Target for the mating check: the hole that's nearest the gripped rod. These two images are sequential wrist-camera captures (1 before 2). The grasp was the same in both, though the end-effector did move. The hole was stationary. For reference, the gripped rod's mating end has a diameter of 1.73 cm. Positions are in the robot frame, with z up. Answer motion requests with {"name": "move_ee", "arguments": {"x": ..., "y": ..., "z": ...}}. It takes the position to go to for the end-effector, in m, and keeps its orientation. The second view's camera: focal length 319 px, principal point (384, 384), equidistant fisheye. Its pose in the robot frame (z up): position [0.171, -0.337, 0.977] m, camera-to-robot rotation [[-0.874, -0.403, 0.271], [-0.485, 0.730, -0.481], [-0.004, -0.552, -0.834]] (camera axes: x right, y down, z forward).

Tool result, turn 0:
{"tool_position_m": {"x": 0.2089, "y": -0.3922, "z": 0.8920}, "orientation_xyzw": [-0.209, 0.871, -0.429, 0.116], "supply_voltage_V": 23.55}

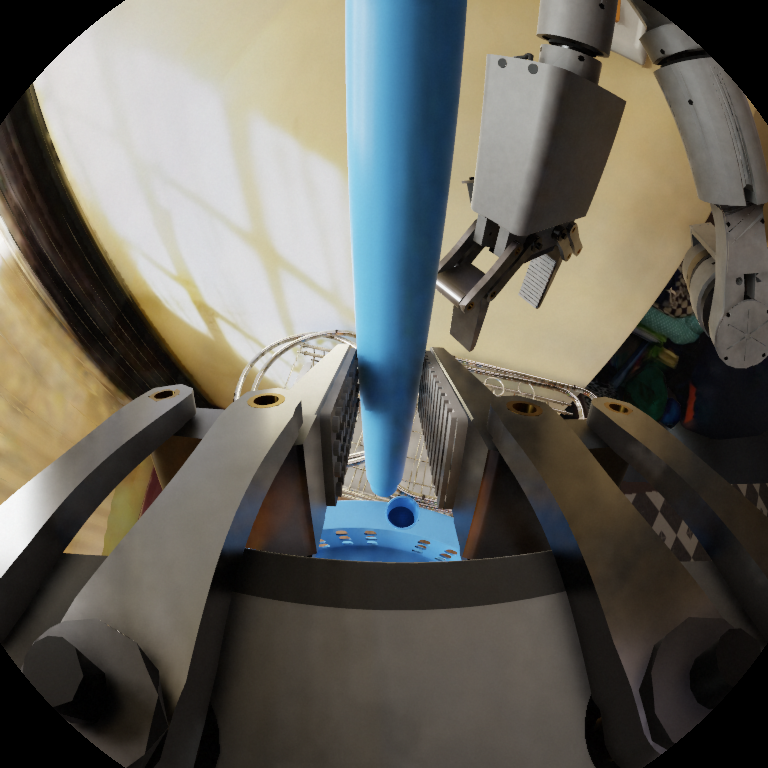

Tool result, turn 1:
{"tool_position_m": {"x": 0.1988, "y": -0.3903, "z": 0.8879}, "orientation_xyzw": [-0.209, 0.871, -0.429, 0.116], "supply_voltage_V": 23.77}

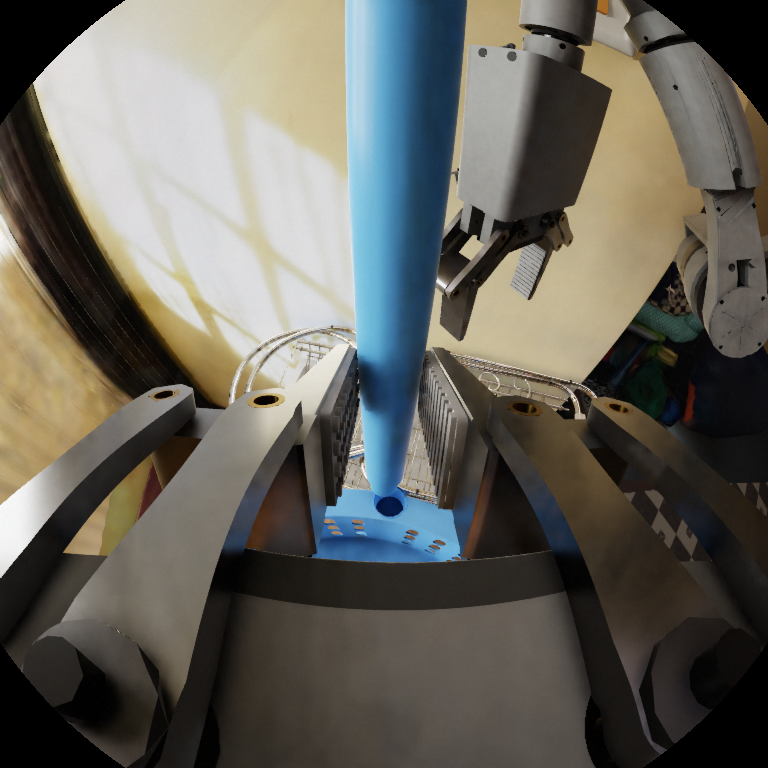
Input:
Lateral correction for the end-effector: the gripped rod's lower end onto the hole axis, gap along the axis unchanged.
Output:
{"name": "move_ee", "arguments": {"x": 0.1905, "y": -0.3830, "z": 0.8879}}
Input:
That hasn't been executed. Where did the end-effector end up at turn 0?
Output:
{"x": 0.2089, "y": -0.3922, "z": 0.8920}
